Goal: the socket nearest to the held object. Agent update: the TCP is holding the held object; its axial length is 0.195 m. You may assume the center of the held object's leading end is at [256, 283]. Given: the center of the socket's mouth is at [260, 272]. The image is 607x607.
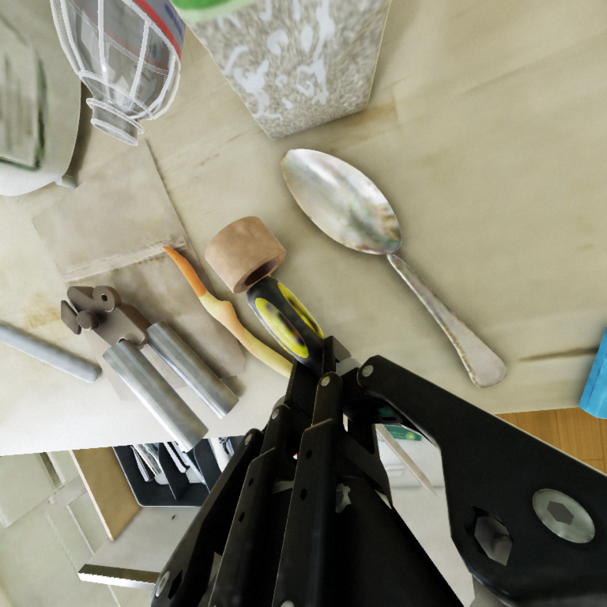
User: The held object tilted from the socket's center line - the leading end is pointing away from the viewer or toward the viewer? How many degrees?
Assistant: 4° toward

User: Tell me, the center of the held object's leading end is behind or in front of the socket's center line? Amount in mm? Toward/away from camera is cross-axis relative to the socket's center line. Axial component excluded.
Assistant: Hard to tell from this view: somewhere between 4.0 mm in front and 7.0 mm behind. A closer look or another angle would help.

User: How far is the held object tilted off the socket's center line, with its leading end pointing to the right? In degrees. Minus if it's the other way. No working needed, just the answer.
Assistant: -1

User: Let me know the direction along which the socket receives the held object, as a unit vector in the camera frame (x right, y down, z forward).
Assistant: [-0.63, -0.78, -0.01]

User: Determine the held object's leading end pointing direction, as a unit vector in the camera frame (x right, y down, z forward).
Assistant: [-0.64, -0.76, -0.08]

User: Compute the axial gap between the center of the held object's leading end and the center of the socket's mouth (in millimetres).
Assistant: 2.7

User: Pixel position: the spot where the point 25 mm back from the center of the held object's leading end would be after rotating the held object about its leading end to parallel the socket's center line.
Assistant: [281, 314]

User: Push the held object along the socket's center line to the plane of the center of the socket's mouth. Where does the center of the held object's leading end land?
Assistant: [253, 280]
